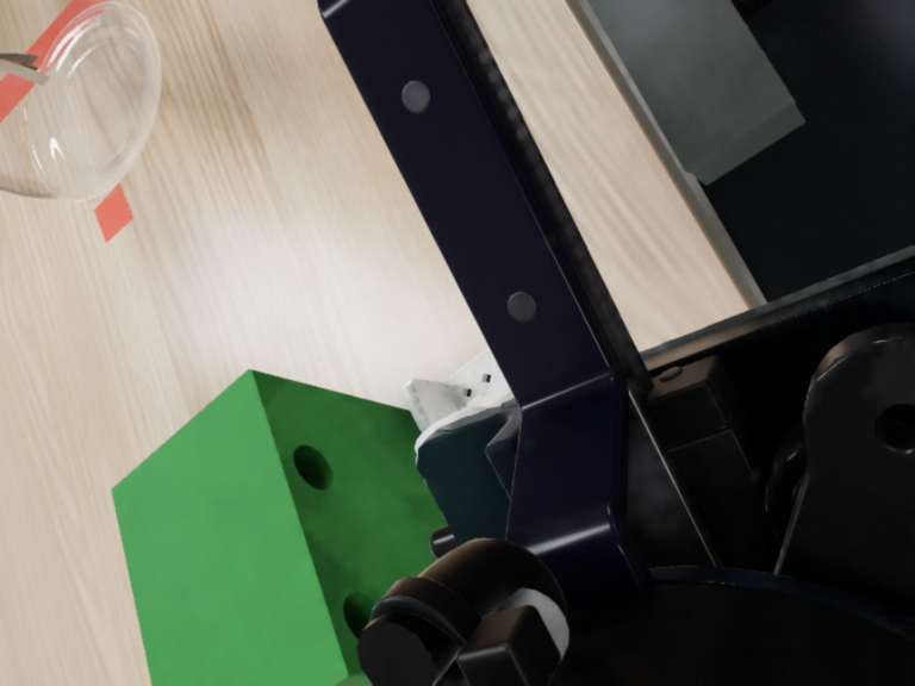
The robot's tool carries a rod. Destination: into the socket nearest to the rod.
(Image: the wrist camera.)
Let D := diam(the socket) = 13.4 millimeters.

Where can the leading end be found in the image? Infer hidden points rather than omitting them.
[434, 547]

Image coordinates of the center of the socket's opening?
[364, 618]

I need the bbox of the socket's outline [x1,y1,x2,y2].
[343, 592, 385, 645]

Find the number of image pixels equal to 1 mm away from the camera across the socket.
2.6

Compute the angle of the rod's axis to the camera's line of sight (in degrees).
59°

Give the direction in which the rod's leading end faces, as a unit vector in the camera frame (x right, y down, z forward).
[-0.83, 0.37, 0.43]

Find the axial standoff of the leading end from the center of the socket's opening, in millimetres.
27.1 mm

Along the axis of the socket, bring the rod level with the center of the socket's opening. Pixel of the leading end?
[350, 604]

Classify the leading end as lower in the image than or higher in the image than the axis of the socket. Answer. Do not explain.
Higher

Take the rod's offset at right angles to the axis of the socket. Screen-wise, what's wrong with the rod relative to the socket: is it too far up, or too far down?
It's too far up on the screen.

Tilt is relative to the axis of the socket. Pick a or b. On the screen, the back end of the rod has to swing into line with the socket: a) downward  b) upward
b

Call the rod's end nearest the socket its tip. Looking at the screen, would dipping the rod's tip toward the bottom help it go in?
Yes

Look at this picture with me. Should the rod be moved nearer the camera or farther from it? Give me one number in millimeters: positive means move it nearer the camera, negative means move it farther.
-1.9 mm

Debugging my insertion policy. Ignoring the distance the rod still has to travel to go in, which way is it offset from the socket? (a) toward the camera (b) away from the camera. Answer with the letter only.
a
